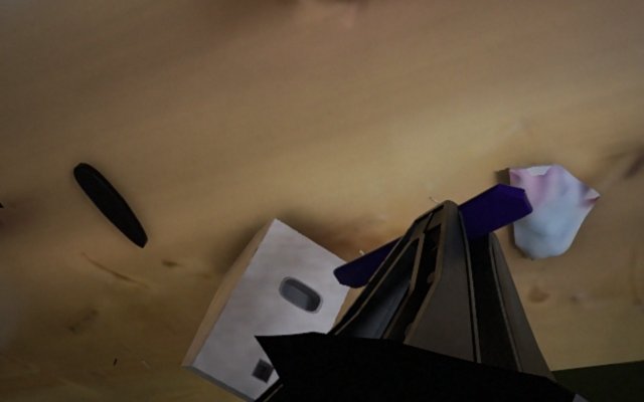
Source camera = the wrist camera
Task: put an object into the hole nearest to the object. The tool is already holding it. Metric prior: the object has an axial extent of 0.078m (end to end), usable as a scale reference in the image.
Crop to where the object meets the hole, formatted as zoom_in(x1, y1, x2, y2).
zoom_in(280, 210, 420, 350)
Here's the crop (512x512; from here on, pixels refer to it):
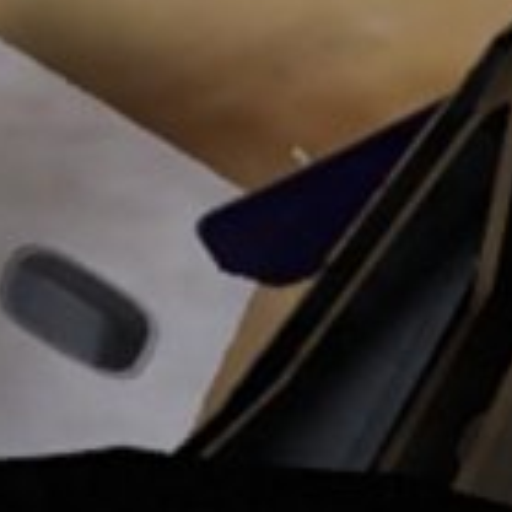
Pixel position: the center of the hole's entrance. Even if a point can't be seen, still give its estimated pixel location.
(79, 312)
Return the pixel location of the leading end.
(229, 260)
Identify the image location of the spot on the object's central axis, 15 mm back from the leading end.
(319, 218)
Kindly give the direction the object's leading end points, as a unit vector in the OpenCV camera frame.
[-0.49, 0.36, 0.79]
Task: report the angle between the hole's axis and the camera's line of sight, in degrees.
21
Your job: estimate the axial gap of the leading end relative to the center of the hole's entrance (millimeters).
33.8
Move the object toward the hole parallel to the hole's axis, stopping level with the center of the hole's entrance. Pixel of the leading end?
(103, 307)
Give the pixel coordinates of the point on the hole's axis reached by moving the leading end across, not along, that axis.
(201, 265)
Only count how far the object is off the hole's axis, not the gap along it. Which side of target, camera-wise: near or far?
Far.
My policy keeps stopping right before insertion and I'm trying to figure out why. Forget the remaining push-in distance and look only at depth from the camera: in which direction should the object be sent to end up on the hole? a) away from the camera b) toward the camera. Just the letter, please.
b
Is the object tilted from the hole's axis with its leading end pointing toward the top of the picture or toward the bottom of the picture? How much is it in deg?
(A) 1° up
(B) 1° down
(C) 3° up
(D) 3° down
D
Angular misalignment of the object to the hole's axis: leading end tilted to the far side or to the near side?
Near side
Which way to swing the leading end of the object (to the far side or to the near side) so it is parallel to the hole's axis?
Far side
